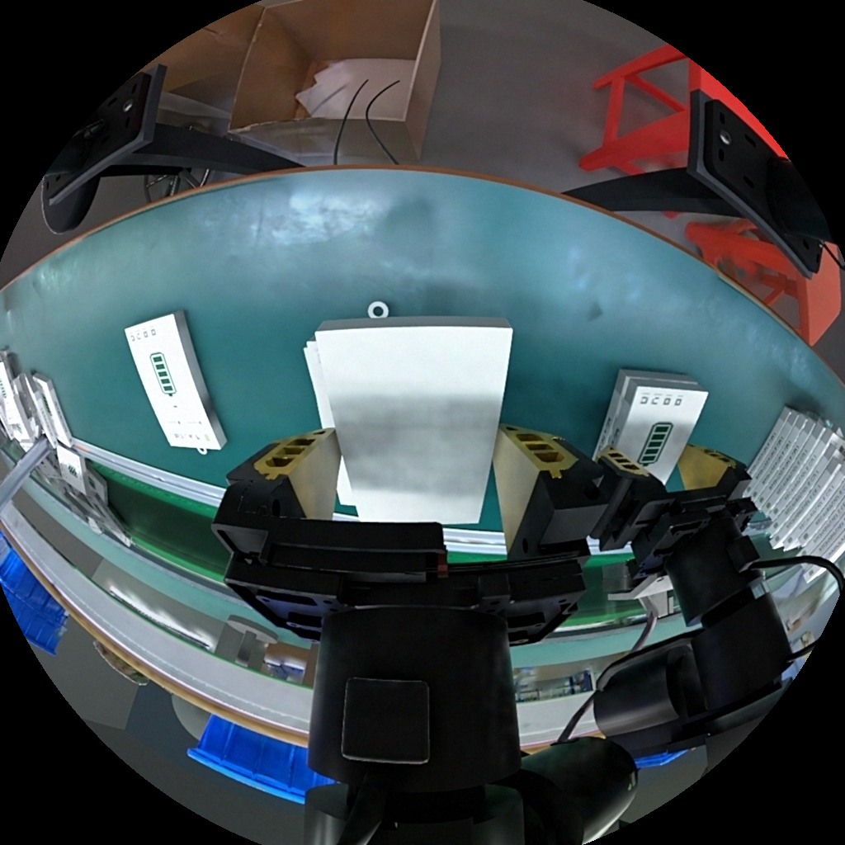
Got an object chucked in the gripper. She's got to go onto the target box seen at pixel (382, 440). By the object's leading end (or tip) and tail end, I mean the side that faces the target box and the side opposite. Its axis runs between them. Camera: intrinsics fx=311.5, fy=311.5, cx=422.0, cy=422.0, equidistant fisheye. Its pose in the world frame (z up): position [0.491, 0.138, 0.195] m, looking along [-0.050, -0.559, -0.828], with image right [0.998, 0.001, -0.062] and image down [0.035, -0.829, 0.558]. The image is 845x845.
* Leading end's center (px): (417, 436)
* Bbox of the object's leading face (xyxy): [323, 317, 505, 507]
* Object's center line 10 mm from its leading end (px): (416, 449)
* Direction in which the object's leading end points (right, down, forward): [0.00, -0.62, 0.78]
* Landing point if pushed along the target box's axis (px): (419, 414)

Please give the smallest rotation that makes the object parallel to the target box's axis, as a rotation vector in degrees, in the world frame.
[-5, -3, 0]

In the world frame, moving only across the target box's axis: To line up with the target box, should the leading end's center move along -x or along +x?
-x

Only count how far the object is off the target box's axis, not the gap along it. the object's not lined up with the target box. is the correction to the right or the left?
to the left

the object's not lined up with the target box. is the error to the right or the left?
to the right

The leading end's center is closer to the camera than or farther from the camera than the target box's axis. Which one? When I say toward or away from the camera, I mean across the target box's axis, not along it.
Closer

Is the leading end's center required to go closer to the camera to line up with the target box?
No

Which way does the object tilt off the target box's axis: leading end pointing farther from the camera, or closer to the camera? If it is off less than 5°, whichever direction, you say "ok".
ok

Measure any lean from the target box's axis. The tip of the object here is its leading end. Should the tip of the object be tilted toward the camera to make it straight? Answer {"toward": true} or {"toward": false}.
{"toward": false}

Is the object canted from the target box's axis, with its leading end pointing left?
Yes

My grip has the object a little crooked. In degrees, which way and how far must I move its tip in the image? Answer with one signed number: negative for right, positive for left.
-4.2°

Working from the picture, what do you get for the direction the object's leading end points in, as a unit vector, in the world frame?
[-0.06, 0.08, -1.00]

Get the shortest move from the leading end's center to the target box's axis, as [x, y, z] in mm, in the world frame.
[-24.0, -20.2, 0.0]
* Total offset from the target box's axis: 31 mm
